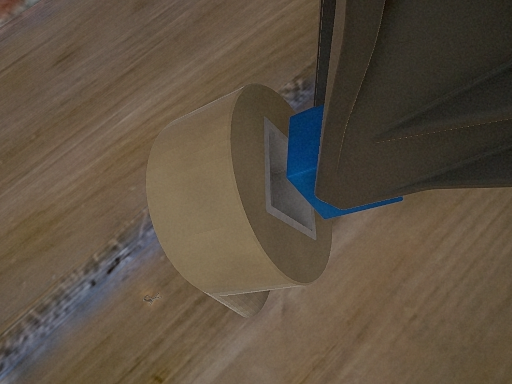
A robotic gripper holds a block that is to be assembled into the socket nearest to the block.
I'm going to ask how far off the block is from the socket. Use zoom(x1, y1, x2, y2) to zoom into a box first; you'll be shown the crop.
zoom(170, 130, 360, 320)
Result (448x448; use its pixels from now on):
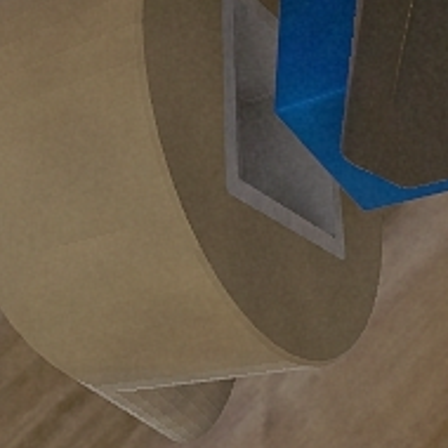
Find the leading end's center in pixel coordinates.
(321, 91)
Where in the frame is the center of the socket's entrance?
(286, 120)
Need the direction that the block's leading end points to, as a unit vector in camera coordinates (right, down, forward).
[-0.83, 0.26, 0.50]
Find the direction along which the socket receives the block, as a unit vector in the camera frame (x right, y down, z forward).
[-0.83, 0.25, 0.50]
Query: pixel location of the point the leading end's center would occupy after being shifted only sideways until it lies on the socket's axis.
(333, 106)
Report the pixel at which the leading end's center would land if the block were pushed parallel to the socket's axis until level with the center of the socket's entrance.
(274, 106)
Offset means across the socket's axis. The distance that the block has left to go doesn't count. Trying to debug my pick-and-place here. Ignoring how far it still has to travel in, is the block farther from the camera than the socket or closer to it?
Closer
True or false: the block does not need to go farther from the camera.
False
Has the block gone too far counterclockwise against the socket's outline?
No
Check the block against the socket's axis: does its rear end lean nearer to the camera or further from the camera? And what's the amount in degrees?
0°
